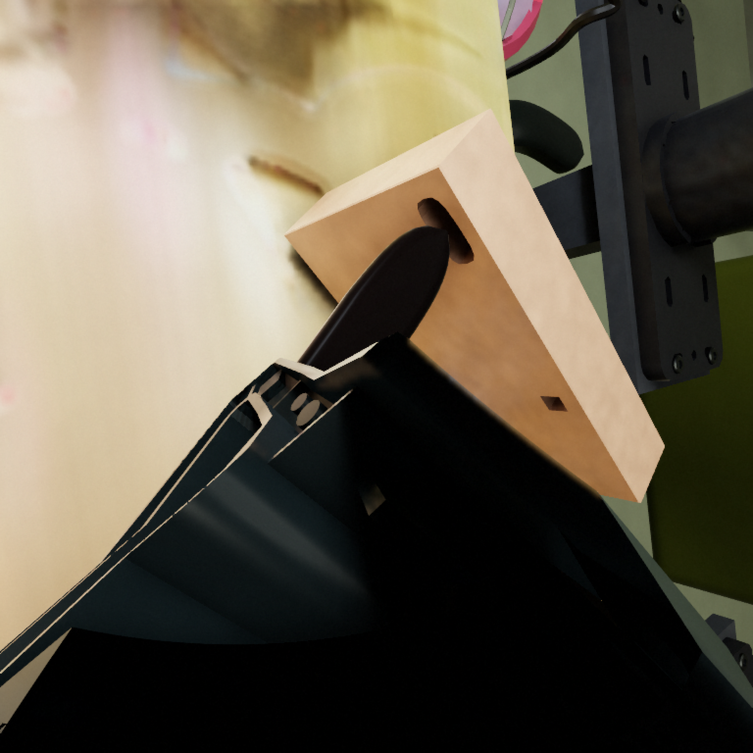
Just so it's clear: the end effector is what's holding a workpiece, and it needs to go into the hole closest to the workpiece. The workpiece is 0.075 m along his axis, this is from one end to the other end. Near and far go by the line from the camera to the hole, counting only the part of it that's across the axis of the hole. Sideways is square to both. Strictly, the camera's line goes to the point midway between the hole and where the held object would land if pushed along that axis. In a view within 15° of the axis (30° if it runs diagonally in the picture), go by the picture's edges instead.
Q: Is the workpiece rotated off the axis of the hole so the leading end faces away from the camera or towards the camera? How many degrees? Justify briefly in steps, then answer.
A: If it were straight, the workpiece would be seen about 50° from end-on
It's seen about 52° from end-on
Its back end leans 52 - 50 = 2° away from the camera, so its leading end points towards the camera
=> Towards, 2°

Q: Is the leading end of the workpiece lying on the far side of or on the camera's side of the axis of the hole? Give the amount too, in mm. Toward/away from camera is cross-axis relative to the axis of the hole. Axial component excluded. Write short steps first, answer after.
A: Leading end at (439, 234), hole at (446, 232)
Gap along the axis ≈ 6.5 mm
Pushed straight in, it lands at (454, 216)
Its miss has a component of 17.2 px towards the camera
Scale that way ≈ 3.14 px/mm
Offset = 17.2 / 3.14 = 5.5 mm
=> Camera's side, 5.5 mm

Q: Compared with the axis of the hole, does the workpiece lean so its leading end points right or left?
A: Left

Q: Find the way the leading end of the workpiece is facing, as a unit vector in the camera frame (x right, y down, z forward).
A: [0.55, -0.75, 0.37]

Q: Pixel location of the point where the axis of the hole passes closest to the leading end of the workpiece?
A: (431, 250)
